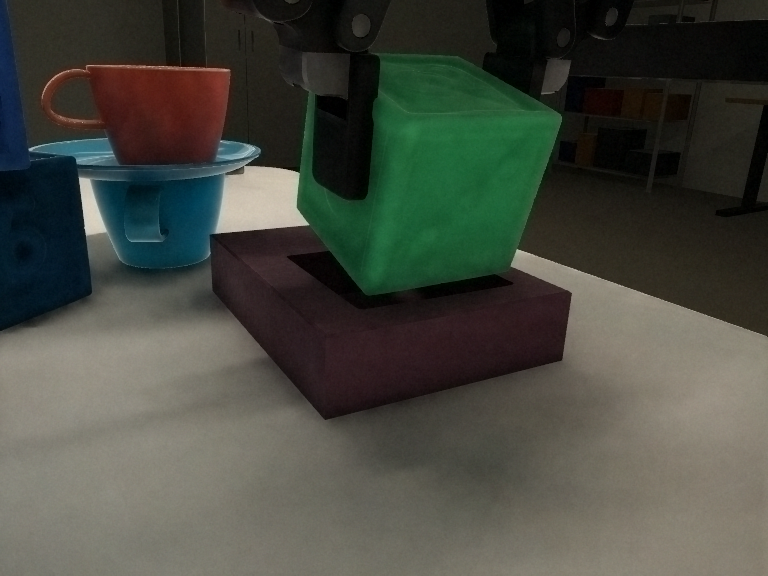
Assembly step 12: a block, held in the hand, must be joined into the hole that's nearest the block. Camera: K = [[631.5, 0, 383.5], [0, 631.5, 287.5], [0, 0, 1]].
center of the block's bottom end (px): (399, 240)
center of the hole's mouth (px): (395, 269)
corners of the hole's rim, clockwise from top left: (284, 255), (420, 240), (517, 284), (359, 310)
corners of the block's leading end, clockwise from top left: (293, 208), (424, 196), (510, 273), (365, 299)
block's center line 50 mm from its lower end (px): (430, 91)
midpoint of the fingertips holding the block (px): (421, 193)
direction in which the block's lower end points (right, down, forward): [-0.17, 0.81, 0.56]
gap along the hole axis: 10.2 mm
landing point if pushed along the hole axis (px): (398, 269)
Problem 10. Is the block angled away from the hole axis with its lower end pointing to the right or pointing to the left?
left
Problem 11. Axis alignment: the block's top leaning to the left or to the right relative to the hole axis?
right
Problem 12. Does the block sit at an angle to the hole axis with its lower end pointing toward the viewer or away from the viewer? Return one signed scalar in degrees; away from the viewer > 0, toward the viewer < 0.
15
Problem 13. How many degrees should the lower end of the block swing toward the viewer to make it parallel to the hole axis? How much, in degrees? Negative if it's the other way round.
15
